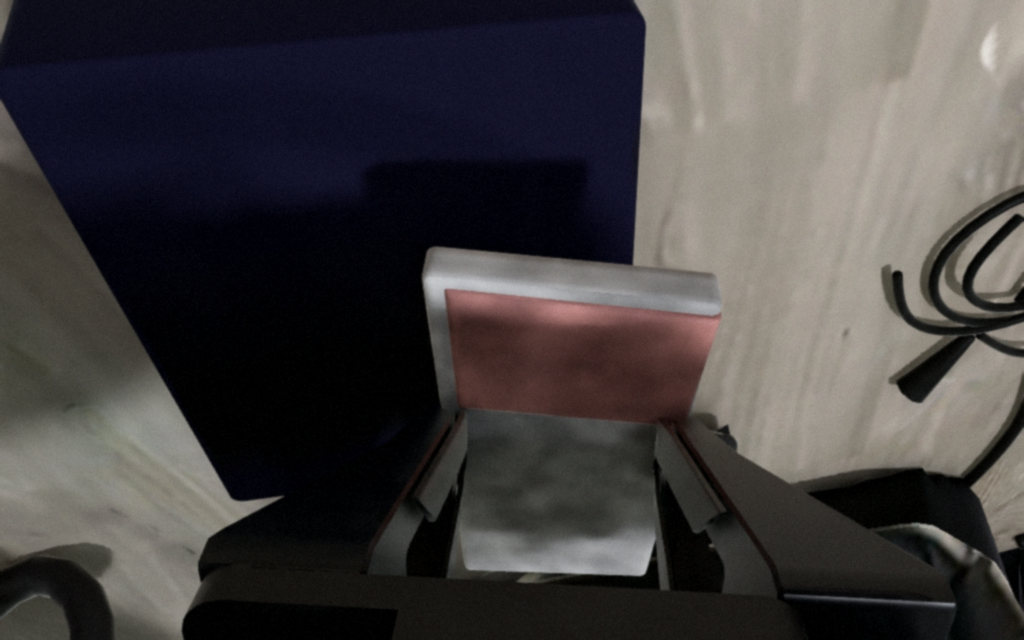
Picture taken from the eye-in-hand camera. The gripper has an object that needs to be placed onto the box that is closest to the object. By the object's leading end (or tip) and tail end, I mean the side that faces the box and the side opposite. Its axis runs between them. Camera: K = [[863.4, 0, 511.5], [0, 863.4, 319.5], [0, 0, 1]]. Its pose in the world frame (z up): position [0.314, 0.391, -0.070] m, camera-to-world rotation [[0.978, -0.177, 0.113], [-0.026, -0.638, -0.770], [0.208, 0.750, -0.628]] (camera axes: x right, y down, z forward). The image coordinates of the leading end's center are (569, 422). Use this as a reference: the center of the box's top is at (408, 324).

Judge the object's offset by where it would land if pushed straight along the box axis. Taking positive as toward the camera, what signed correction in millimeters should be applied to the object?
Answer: -12.8 mm

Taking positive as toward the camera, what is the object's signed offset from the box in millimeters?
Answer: +12.8 mm

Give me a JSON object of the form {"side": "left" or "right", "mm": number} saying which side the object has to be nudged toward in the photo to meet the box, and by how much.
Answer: {"side": "left", "mm": 31.2}

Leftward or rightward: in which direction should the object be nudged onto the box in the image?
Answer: Leftward

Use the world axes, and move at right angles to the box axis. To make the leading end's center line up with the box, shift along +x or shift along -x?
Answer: -x

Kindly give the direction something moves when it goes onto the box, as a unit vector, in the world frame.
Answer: [0.00, 0.00, -1.00]

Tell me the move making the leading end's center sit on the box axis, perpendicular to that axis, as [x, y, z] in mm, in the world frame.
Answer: [-30.0, -15.4, 0.0]

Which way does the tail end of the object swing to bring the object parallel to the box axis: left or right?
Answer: Right

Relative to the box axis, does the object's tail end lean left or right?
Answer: Left

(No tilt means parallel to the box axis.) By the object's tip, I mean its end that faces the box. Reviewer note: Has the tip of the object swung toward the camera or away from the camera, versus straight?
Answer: The tip has swung 6° away from the camera.

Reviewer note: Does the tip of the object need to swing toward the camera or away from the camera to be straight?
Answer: The tip needs to swing 6° toward the camera.

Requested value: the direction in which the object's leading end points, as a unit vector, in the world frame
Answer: [0.27, -0.09, -0.96]
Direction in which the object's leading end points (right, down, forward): [0.07, -0.71, 0.70]
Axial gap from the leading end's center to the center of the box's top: 47.6 mm
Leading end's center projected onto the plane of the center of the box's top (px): (521, 263)
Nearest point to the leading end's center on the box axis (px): (436, 486)
